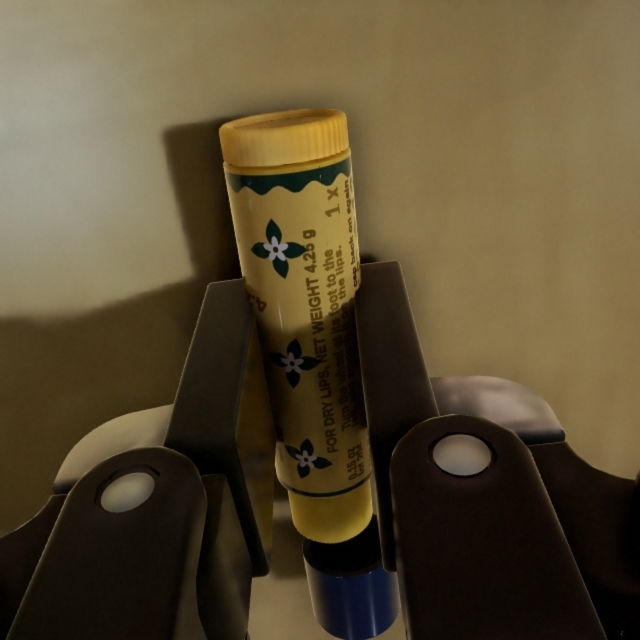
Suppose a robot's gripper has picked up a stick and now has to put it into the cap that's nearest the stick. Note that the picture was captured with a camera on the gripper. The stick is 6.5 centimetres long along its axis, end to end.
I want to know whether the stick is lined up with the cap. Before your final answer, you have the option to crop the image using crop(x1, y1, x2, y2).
crop(170, 170, 560, 560)
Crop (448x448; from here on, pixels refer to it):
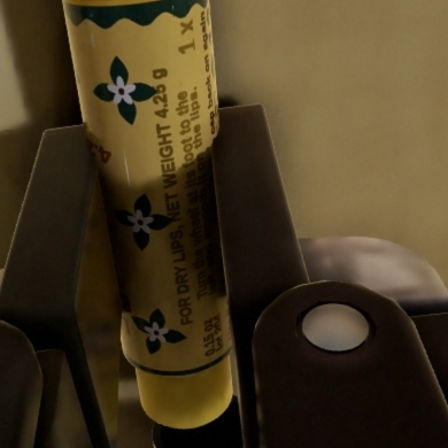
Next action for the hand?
Swing the stick's rear end 4° away from the camera, pivoting on its leading end. Move the stick 2 mm right and 2 mm towards the camera. Then guide it straight in.
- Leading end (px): (187, 401)
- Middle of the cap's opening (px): (205, 426)
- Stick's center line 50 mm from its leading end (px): (145, 75)
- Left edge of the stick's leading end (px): (142, 407)
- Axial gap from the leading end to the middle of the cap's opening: 4 mm
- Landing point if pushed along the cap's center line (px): (190, 421)
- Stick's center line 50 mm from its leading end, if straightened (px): (140, 68)
